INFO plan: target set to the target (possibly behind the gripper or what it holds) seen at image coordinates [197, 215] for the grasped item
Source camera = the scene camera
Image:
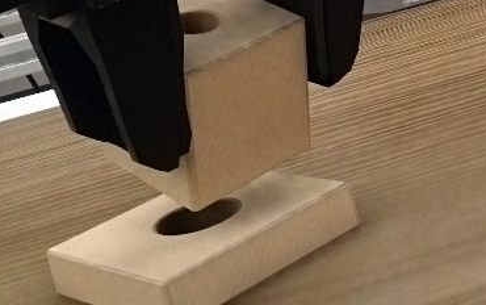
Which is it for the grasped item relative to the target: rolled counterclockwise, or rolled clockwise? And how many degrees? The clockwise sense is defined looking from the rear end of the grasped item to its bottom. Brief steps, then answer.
Across its bottom, its midline runs from (146, 184) to (265, 121)
Matched to the target, that would run from (145, 184) to (266, 121)
So it's rolled about 1° counterclockwise
So: 1° counterclockwise

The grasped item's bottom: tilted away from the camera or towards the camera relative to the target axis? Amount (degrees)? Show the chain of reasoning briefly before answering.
If it were straight, the grasped item would be seen about 74° from end-on
It's seen about 57° from end-on
Its rear end leans 74 - 57 = 17° towards the camera, so its bottom points away from the camera
So: 17° away

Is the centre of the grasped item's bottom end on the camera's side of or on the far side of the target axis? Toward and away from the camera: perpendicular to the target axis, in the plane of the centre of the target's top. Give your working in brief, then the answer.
Bottom at (208, 151), target at (197, 215)
Gap along the axis ≈ 11.2 mm
Pushed straight on, it lands at (222, 202)
Its miss has a component of 5.4 px away from the camera
Scale that way ≈ 1.55 px/mm
Offset = 5.4 / 1.55 = 3.5 mm
So: Far side

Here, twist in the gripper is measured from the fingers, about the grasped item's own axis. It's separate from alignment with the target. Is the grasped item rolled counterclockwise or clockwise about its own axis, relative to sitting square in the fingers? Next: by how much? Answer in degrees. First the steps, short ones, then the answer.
Across its bottom, its midline runs from (146, 184) to (265, 121)
Square in the fingers, that would run from (146, 184) to (266, 121)
So it's rolled about 0°
So: 0°

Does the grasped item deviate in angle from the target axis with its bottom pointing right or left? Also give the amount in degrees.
8° left

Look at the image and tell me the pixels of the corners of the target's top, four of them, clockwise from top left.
(41, 251), (225, 162), (352, 180), (161, 284)

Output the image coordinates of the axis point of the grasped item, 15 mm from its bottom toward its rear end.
(202, 87)

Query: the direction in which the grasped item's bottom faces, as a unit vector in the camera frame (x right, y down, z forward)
[0.00, 0.90, 0.43]
